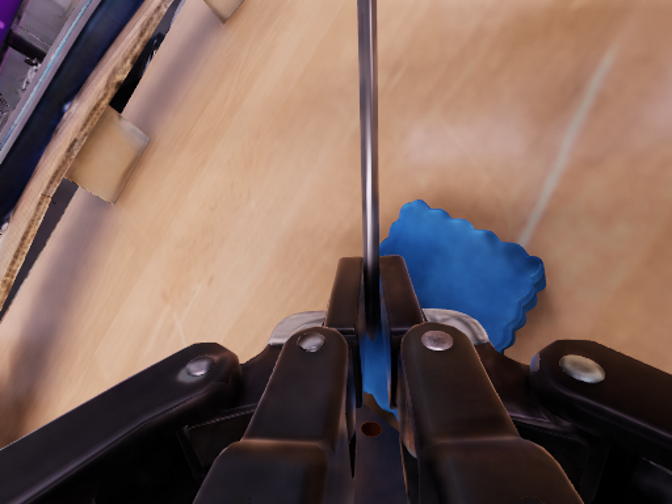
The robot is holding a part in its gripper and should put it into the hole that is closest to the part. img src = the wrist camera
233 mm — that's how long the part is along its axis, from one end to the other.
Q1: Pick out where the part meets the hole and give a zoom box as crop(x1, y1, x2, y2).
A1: crop(220, 180, 490, 450)
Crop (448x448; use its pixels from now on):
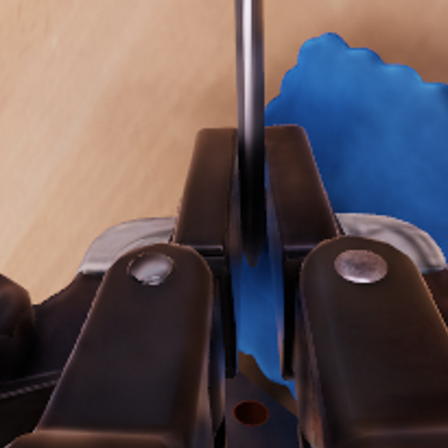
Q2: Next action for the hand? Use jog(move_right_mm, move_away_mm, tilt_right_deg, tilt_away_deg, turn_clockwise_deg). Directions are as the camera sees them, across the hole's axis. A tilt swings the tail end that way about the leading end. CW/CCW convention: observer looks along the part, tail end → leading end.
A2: jog(0.2, -2.0, 3, 5, 0)
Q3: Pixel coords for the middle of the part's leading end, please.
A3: (253, 265)
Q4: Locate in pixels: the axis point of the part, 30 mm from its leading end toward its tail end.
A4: (247, 102)
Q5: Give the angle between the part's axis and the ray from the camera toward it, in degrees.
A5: 59°
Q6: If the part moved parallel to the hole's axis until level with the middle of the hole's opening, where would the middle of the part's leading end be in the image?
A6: (250, 405)
